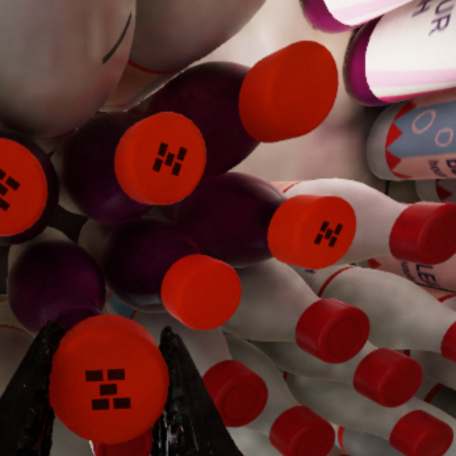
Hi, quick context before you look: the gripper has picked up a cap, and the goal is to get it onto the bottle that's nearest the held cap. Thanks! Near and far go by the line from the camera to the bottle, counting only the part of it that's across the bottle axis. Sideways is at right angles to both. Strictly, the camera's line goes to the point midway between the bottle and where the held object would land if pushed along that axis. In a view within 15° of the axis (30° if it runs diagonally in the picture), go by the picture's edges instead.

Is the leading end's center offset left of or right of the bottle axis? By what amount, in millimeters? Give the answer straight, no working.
3.6 mm right
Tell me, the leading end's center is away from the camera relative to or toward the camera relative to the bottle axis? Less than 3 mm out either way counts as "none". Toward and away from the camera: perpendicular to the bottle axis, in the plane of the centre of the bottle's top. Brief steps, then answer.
Leading end at (107, 368), bottle at (77, 334)
Gap along the axis ≈ 38.0 mm
Pushed straight on, it lands at (81, 321)
Its miss has a component of 9.4 px toward the camera
Scale that way ≈ 2.42 px/mm
Offset = 9.4 / 2.42 = 3.9 mm
So: toward
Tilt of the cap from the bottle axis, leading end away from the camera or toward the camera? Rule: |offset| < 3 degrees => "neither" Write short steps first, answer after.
Leading end at (107, 368)
10 mm back along its center line: (108, 380)
If it were straight, that would be at (117, 386)
The difference has a component of 8.7 px toward the camera
At about 3.39 px/mm, that's 8.7 / 3.39 = 2.6 mm
Its tail end leans asin(2.6 / 10) = 15° that way, so its leading end points away from the camera
So: away
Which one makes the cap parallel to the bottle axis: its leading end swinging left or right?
left
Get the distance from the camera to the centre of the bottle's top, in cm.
13.4 cm
